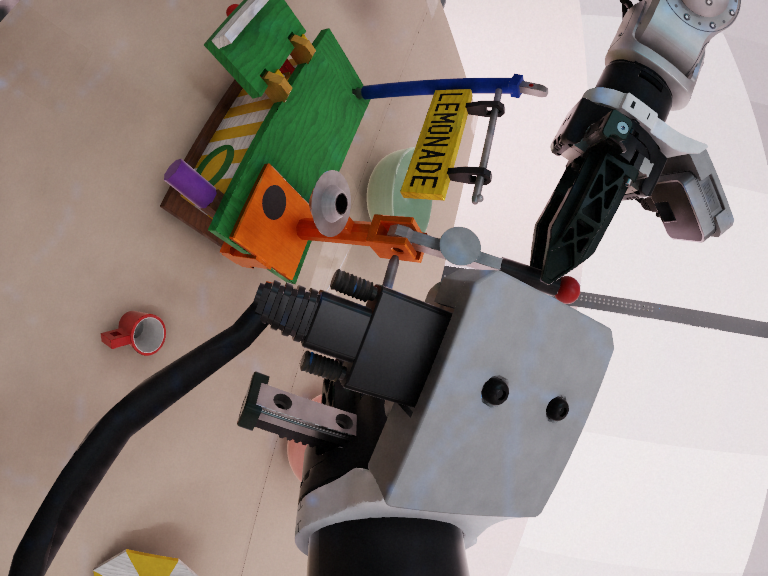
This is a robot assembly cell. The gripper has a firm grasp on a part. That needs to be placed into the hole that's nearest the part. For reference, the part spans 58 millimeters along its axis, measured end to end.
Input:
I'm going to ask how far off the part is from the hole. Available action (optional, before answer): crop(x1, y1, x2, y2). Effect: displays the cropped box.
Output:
crop(340, 210, 440, 310)
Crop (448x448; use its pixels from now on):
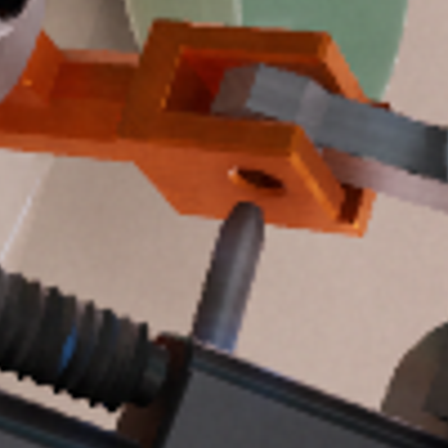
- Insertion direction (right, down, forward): [0.30, -0.92, 0.26]
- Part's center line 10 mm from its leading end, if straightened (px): (226, 277)
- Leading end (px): (249, 207)
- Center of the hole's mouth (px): (259, 182)
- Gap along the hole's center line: 3.7 mm
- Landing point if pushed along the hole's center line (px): (257, 182)
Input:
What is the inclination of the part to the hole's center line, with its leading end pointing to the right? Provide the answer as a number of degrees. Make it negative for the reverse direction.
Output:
-2.1
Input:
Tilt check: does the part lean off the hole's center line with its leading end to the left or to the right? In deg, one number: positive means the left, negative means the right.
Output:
+2.1
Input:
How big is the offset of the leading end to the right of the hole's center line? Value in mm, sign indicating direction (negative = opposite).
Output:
-0.2
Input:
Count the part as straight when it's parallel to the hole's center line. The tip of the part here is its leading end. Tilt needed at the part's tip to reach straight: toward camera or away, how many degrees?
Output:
Toward, 8.4°
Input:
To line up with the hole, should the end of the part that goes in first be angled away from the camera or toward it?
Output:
toward
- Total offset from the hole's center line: 0.2 mm
